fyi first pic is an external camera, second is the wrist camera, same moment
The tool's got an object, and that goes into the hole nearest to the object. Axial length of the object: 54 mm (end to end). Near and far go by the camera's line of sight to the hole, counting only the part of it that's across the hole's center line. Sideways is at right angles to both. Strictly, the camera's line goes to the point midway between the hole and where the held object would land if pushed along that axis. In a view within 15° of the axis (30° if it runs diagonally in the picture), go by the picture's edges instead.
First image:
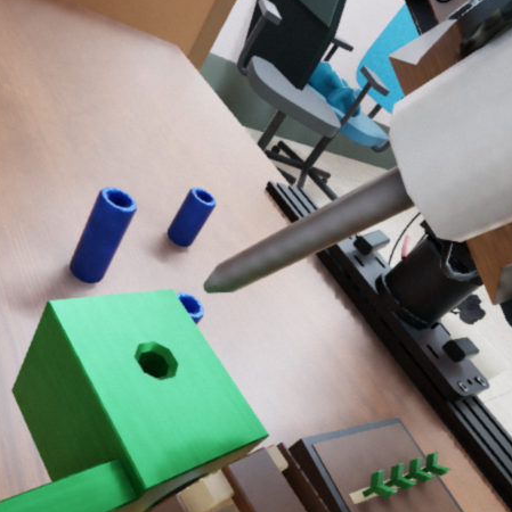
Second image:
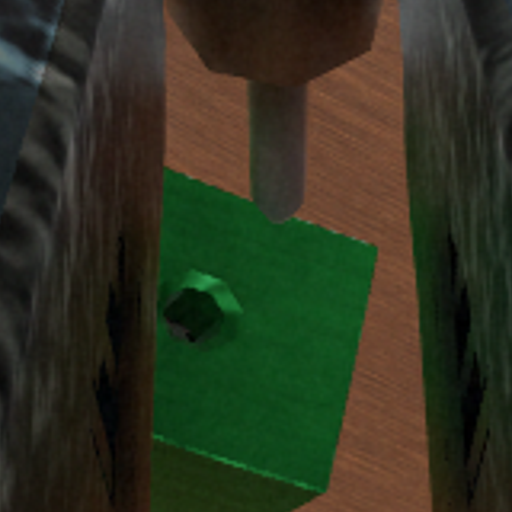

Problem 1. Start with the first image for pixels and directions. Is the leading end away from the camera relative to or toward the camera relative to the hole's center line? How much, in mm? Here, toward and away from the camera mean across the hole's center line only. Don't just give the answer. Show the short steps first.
The first image: leading end at (206, 288), hole at (156, 360)
The second image: leading end at (278, 215), hole at (198, 310)
Let g be the gap along the axis, d the offset away from the first image's camera, and s the offset to the right in the first image
s ≈ -0.2 mm
In the first image it looks 12.9 mm out along the axis: 0.72 g + 0.7 d = 12.9
In the second image it looks 10.5 mm out along the axis: 0.5 g - 0.44 d - 0.75 s = 10.5
Solving: g = 19.4 mm, d = -1.5 mm
Final answer: toward, 1.5 mm
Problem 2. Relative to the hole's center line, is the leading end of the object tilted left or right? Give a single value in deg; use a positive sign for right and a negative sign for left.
-21
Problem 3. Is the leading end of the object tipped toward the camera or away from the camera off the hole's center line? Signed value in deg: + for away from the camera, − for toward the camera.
10
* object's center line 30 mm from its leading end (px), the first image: (405, 186)
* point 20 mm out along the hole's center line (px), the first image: (212, 281)
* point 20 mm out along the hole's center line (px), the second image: (285, 230)
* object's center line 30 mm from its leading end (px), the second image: (278, 17)
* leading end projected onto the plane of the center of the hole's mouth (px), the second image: (194, 295)
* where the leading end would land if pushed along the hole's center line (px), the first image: (152, 365)
